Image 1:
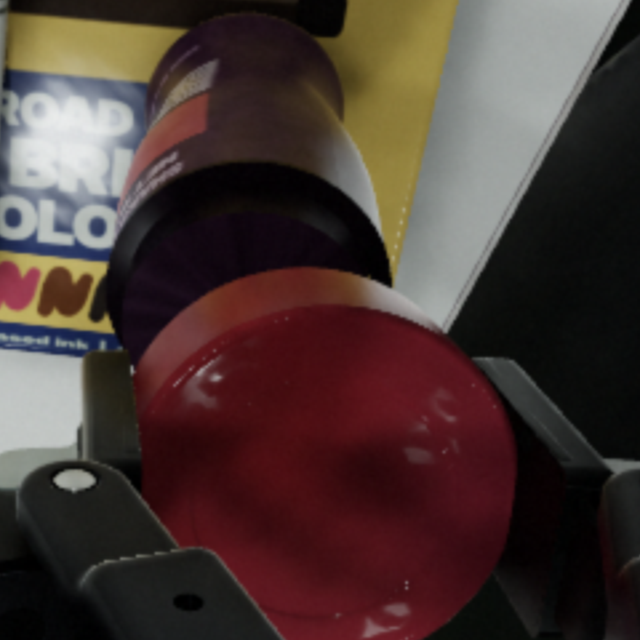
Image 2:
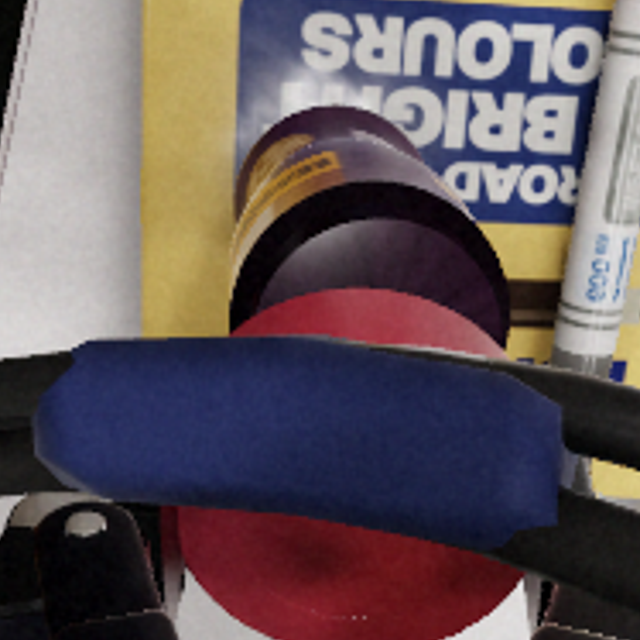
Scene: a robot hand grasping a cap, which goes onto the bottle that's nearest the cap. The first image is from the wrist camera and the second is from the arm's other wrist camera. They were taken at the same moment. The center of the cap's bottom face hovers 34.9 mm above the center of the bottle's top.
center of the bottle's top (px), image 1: [247, 327]
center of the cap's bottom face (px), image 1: [295, 440]
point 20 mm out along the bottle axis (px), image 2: [390, 384]
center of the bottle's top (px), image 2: [377, 343]
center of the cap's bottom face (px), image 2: [358, 437]
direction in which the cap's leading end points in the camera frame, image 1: [0.01, -0.29, 0.96]
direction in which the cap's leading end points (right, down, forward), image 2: [0.03, -0.62, 0.79]
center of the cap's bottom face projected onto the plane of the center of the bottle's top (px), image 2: [340, 358]
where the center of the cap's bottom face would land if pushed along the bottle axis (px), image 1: [285, 316]
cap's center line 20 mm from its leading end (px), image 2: [356, 528]
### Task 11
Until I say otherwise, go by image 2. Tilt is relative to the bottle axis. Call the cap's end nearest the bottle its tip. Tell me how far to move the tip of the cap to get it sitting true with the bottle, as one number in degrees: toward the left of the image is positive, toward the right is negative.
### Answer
9°
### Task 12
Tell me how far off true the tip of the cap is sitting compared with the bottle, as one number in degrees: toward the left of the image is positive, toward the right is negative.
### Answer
-9°
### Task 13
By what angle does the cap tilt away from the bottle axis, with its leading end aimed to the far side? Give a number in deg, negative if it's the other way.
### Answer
-13
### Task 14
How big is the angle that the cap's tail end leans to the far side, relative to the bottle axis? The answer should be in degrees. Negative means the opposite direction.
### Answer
13
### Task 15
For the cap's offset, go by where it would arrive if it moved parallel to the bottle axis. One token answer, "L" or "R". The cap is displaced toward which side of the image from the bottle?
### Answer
L
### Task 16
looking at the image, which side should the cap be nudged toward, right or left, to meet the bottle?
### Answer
right
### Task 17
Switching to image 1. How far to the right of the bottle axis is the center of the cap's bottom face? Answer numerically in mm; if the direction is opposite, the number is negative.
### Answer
6.4
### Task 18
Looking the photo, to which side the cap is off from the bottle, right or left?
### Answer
Right
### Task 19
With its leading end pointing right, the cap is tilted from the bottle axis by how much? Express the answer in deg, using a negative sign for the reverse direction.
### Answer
-7
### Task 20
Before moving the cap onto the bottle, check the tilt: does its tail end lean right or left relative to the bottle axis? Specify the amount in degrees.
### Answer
right, 7°
